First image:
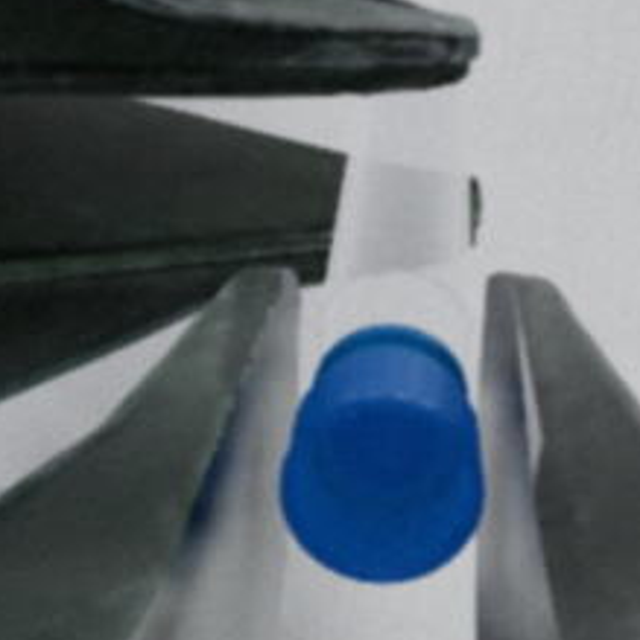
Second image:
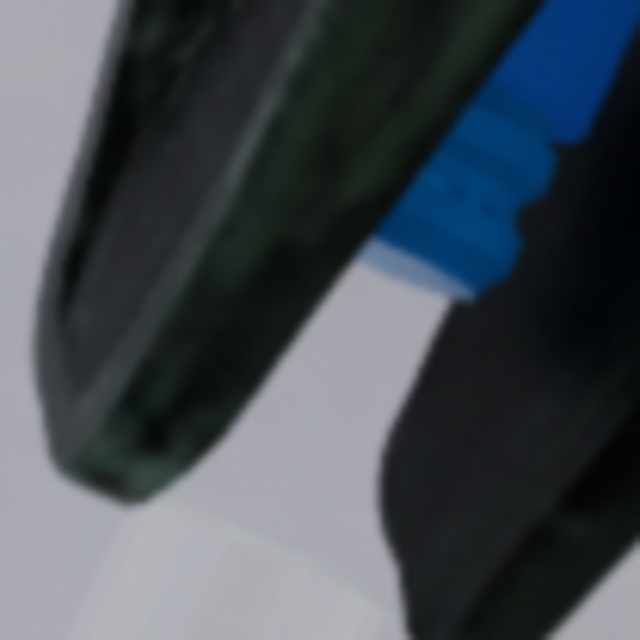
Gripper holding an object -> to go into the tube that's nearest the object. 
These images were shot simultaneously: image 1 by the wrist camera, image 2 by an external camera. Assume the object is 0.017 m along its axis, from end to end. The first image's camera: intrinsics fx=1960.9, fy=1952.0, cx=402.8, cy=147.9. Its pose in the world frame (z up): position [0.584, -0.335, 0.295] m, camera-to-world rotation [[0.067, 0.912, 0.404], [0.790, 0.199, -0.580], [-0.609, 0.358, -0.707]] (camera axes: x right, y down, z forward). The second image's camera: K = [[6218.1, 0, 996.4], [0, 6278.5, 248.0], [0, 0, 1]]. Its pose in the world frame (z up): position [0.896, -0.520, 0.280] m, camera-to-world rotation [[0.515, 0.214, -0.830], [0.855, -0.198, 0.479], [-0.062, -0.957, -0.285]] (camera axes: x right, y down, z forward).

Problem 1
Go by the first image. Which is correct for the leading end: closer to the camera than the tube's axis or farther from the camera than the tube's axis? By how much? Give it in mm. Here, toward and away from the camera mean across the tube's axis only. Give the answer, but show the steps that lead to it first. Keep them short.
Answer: The first image: leading end at (390, 388), tube at (393, 339)
The second image: leading end at (379, 257), tube at (266, 542)
Let g be the gap along the axis, d the offset away from the first image's camera, and s the offset to the right in the first image
s ≈ 0.1 mm
In the first image it looks 3.5 mm out along the axis: 0.43 g + 0.9 d = 3.5
In the second image it looks 13.3 mm out along the axis: 1.0 g + 0.02 d - 0.01 s = 13.3
Solving: g = 13.4 mm, d = -2.5 mm
Answer: Closer, 2.5 mm

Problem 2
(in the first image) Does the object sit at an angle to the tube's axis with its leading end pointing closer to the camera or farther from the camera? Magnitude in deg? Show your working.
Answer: If it were straight, the object would be seen about 27° from end-on
It's seen about 23° from end-on
Its back end leans 27 - 23 = 4° closer to the camera, so its leading end points farther from the camera
Answer: Farther, 4°
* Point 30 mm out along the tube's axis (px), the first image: (375, 545)
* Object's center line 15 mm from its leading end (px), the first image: (382, 480)
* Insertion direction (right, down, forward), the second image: [-0.42, 0.90, -0.11]
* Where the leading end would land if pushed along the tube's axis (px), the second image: (249, 535)
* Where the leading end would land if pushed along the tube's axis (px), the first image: (397, 309)

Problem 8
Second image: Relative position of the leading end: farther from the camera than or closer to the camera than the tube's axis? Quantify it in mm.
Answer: Farther, 2.5 mm

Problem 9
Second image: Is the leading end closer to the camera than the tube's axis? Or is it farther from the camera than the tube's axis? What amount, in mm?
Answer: Farther, 2.5 mm
